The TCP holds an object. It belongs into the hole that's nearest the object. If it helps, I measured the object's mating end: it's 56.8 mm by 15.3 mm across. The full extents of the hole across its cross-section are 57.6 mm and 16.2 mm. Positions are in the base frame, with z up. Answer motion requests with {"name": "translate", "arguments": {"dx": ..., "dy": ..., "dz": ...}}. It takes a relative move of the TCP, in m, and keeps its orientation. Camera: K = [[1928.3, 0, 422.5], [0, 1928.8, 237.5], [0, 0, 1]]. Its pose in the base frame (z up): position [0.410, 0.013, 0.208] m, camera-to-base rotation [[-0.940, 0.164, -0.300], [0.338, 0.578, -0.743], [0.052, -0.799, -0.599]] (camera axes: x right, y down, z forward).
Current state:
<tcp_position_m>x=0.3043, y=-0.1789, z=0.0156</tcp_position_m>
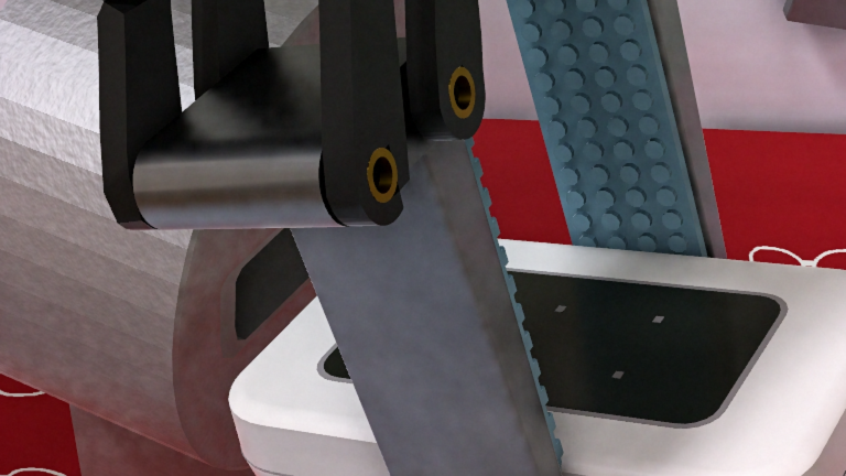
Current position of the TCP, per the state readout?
x=0.3043, y=-0.1789, z=0.0156
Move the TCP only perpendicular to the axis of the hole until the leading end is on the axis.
{"name": "translate", "arguments": {"dx": -0.0223, "dy": -0.0198, "dz": -0.0002}}
